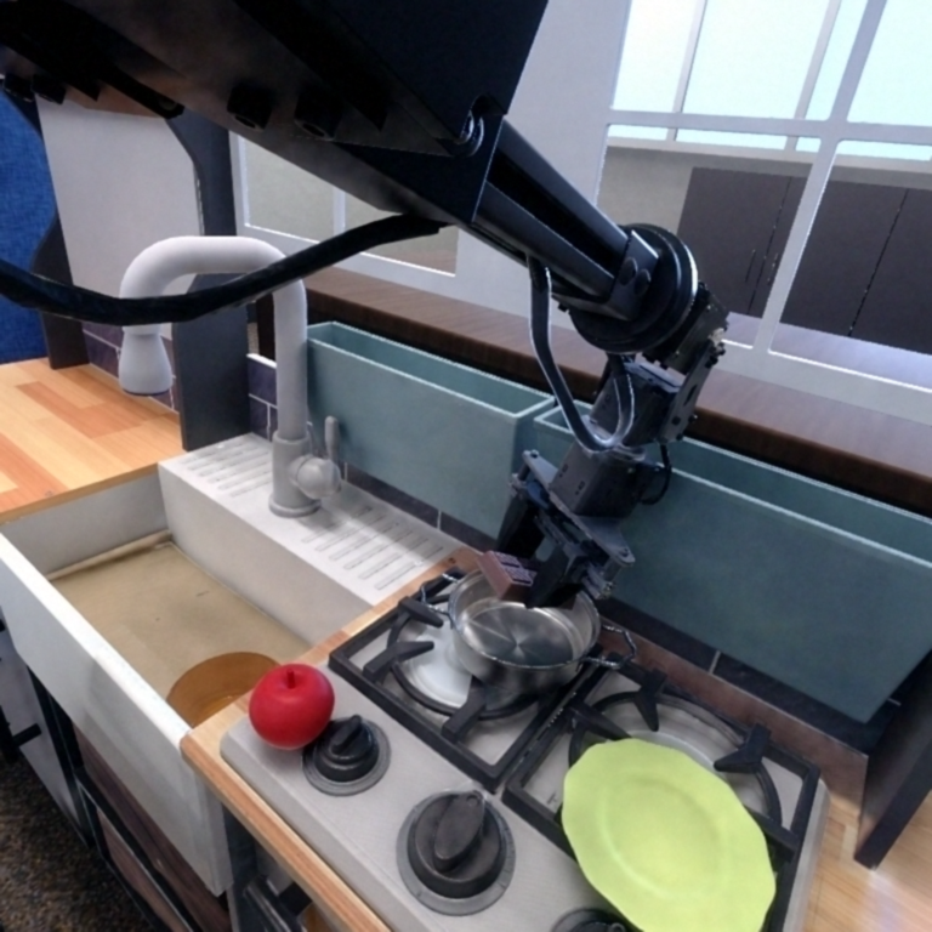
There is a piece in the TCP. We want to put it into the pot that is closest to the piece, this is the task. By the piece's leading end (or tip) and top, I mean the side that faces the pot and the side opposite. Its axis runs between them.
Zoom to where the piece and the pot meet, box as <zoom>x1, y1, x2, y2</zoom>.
<zoom>350, 420, 660, 730</zoom>
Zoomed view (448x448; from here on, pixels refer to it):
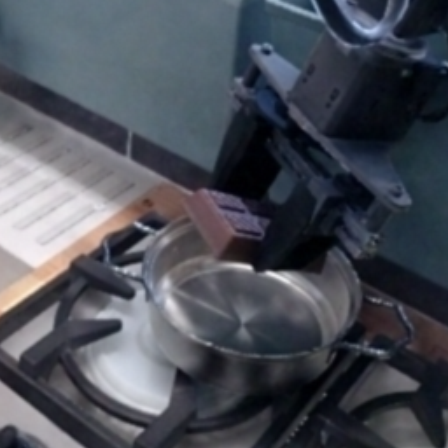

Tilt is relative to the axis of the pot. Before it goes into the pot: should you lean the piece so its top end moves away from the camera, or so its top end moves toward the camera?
toward

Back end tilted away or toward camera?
away

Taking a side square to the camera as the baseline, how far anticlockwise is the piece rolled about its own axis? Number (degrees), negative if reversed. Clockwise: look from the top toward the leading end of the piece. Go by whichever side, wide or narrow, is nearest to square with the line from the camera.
-34

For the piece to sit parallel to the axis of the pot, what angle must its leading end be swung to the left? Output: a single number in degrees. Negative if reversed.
-26

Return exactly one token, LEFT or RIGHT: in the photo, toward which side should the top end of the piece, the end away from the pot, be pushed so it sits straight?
LEFT

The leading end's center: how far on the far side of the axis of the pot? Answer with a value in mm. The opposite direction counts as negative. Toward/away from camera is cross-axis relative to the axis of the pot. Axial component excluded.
-10.0

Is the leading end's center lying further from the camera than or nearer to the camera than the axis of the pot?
nearer
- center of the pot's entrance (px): (251, 274)
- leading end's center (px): (251, 239)
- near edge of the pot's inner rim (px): (237, 353)
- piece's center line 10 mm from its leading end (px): (265, 222)
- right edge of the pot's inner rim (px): (359, 297)
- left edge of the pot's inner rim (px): (146, 252)
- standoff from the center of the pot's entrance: 26.9 mm
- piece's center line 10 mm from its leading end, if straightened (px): (255, 221)
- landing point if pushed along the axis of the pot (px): (243, 288)
